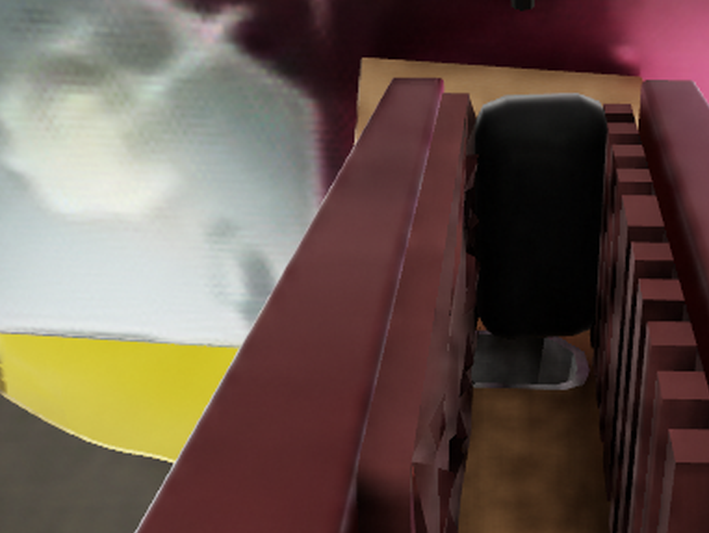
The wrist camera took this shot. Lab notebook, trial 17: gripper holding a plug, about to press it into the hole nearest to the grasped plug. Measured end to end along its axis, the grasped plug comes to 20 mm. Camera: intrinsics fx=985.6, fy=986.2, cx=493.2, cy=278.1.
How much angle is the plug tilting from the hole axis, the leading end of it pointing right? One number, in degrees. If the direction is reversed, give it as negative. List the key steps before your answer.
Leading end at (537, 327)
10 mm back along its center line: (540, 219)
If it were straight, that would be at (553, 220)
The difference has a component of 13.3 px left
At about 13.07 px/mm, that's 13.3 / 13.07 = 1.0 mm
Its back end leans asin(1.0 / 10) = 6° that way, so its leading end points right
Final answer: 6
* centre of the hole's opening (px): (512, 358)
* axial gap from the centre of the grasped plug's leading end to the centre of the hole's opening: 3.2 mm
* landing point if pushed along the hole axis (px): (532, 359)
